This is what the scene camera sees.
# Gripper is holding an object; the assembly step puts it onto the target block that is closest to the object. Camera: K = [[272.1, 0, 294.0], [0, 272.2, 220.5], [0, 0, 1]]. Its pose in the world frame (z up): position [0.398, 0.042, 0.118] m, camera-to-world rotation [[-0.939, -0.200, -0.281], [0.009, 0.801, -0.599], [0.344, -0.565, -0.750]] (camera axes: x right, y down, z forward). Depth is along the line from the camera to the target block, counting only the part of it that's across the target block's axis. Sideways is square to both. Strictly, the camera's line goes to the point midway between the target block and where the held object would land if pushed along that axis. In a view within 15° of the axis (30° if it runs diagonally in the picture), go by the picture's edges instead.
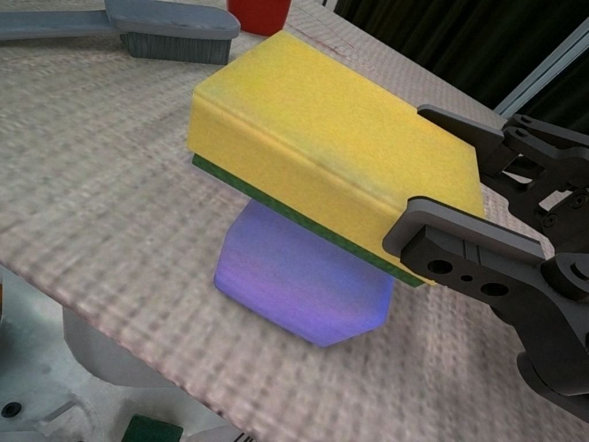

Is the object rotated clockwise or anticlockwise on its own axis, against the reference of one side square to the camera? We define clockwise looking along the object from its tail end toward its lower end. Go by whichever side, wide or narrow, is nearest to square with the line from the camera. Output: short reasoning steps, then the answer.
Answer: Across its lower end, its midline runs from (232, 121) to (420, 228)
Square to the camera, that would run from (238, 116) to (419, 235)
So it's rolled about 5° anticlockwise
Answer: Anticlockwise
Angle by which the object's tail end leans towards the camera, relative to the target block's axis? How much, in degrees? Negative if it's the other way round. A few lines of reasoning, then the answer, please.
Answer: If it were straight, the object would be seen about 53° from end-on
It's seen about 52° from end-on
Its tail end leans 53 - 52 = 1° nearer to the camera, so its lower end points further from the camera
Answer: 1
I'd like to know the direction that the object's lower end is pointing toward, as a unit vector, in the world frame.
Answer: [0.00, -0.02, -1.00]
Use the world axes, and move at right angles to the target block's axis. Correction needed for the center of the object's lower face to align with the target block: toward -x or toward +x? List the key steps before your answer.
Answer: Move to the right ≈ 13.0 mm, along [-0.86, 0.50, 0.00]
Move further from the camera ≈ -11.2 mm, along [-0.50, -0.86, 0.00]
x: 13.0 × -0.86 + -11.2 × -0.5 = -5.6 mm
Answer: -x
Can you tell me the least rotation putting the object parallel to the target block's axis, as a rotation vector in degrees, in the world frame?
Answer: [1, 0, 0]
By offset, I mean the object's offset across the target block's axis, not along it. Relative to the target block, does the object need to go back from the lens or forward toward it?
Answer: Forward toward the lens, 11.2 mm.
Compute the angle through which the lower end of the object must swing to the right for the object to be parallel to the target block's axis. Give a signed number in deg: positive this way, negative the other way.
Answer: 1
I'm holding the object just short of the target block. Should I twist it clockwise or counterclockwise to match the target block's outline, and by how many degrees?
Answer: Clockwise, 2 degrees.
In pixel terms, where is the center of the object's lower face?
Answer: (328, 175)
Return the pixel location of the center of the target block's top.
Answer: (332, 220)
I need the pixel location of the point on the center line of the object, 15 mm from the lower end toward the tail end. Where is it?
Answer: (344, 150)
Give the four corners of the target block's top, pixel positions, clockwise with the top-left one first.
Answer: (295, 145), (406, 211), (385, 329), (224, 233)
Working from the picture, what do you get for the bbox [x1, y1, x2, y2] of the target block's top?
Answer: [224, 145, 406, 329]
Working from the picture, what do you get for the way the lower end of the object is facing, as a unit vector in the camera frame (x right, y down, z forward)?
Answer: [-0.34, 0.54, 0.76]
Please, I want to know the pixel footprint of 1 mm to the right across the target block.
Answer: 2.3
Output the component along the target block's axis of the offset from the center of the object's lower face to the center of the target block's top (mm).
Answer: 10.3
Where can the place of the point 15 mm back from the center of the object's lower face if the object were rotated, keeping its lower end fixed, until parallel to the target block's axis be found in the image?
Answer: (344, 150)
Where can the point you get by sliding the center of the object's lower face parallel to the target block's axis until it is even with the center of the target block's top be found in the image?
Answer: (319, 190)
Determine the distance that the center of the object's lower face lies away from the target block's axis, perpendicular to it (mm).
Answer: 17.2
